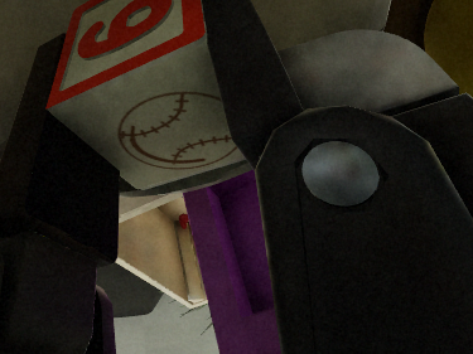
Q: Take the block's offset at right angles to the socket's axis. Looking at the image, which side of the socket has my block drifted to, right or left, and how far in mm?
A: Left, 3.4 mm
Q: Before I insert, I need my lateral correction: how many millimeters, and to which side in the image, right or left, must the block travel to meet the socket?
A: 3.4 mm, right
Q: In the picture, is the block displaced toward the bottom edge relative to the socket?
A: No
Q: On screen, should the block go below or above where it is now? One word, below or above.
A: below
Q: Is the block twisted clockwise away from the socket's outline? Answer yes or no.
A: Yes
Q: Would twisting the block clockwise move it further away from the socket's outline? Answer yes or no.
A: Yes
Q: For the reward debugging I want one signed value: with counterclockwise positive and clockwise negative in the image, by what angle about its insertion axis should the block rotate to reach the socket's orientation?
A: 10°
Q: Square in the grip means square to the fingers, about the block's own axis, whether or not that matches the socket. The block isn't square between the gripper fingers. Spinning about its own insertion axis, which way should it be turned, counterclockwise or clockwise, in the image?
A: counterclockwise
